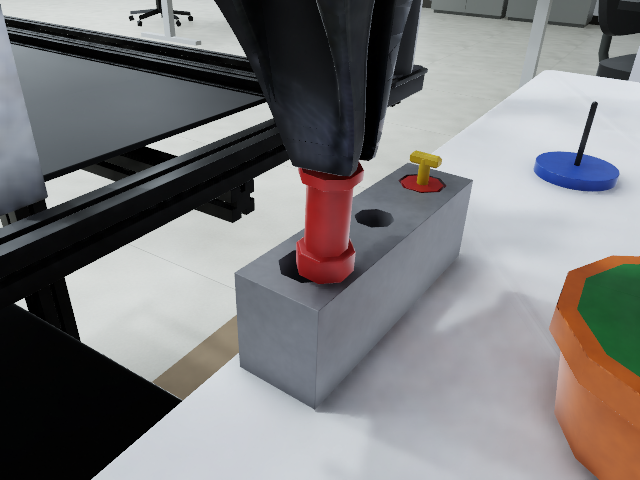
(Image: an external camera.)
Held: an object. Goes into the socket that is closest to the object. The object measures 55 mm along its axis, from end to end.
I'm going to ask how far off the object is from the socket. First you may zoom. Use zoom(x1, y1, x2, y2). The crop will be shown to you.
zoom(200, 110, 440, 350)
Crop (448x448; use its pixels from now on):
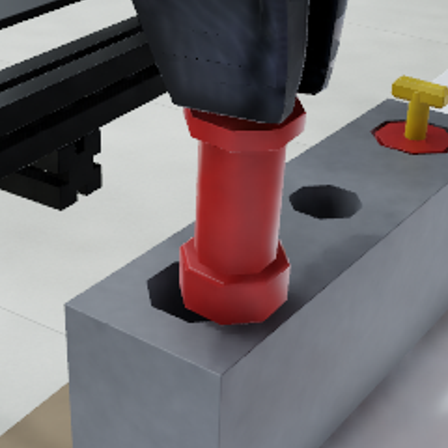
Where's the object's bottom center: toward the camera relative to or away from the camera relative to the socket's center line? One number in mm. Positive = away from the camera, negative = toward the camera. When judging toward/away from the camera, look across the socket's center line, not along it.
-3.7
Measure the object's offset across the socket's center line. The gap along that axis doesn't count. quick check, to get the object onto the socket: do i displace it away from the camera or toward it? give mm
away from the camera, 3.7 mm
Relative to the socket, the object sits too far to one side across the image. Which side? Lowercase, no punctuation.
right
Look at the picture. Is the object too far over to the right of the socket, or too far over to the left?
right
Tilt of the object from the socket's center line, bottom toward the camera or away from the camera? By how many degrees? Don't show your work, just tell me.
away, 5°
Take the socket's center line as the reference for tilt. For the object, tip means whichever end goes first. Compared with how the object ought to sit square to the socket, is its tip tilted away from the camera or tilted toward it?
Away from the camera
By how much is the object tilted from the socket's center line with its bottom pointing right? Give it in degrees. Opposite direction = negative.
-1
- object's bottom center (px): [232, 294]
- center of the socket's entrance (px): [204, 289]
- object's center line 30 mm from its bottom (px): [241, 155]
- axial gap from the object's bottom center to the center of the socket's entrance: 1.3 mm
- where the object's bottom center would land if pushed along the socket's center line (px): [231, 300]
